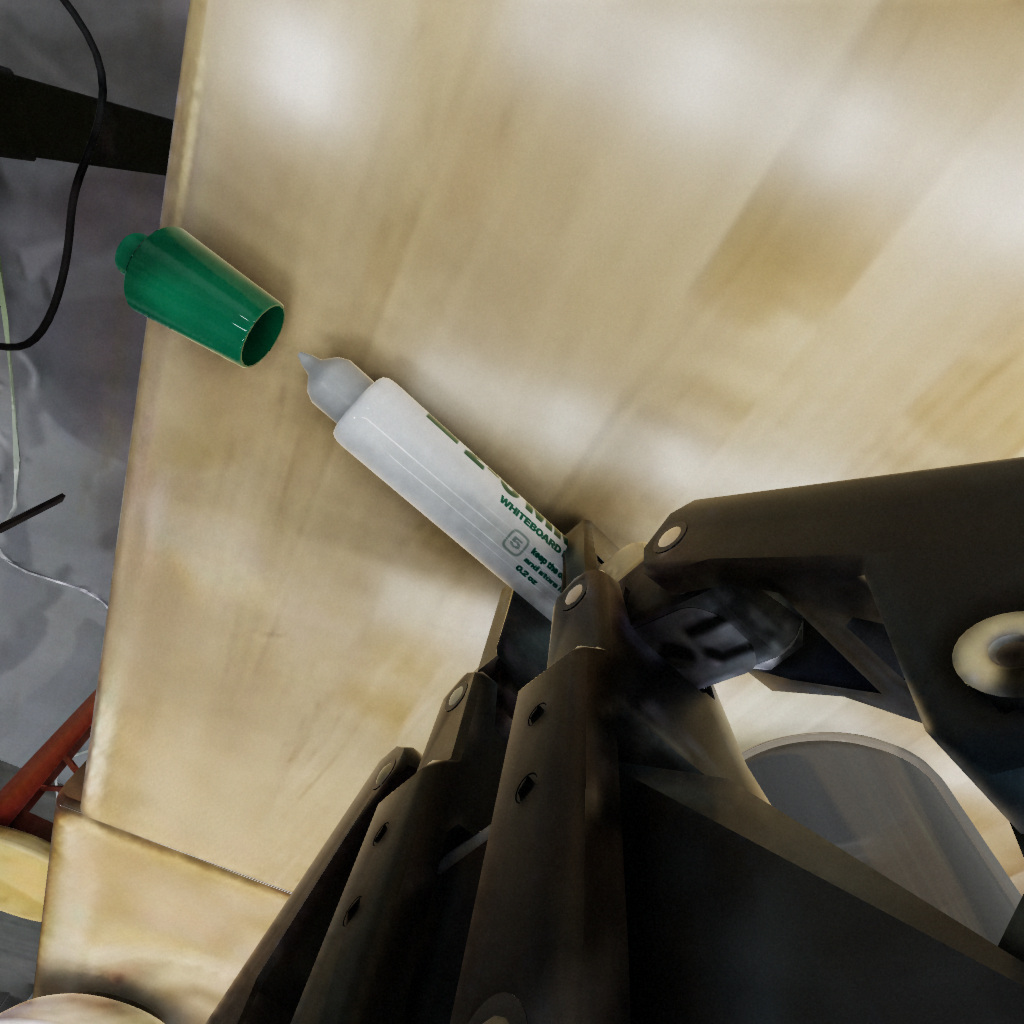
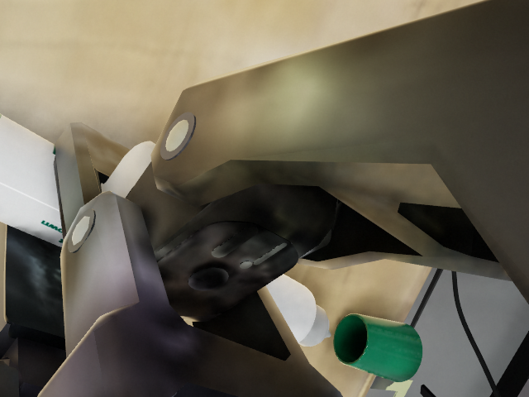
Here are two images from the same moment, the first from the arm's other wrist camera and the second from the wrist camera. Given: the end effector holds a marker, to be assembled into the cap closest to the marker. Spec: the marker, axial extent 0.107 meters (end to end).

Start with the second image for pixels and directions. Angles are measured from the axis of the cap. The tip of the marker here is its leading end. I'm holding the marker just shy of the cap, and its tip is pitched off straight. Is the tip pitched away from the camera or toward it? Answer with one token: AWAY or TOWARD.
AWAY
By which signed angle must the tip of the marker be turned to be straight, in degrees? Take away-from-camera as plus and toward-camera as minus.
-5°
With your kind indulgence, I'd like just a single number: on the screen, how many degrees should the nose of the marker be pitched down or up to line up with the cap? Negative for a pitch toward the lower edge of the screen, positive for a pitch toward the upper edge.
+8°
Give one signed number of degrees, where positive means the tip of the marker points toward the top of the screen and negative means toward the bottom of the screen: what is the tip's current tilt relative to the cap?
-8
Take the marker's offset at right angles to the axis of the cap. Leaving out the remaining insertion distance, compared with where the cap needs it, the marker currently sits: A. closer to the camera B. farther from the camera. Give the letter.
B
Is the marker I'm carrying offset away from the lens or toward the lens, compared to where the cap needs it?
It's offset away from the lens.
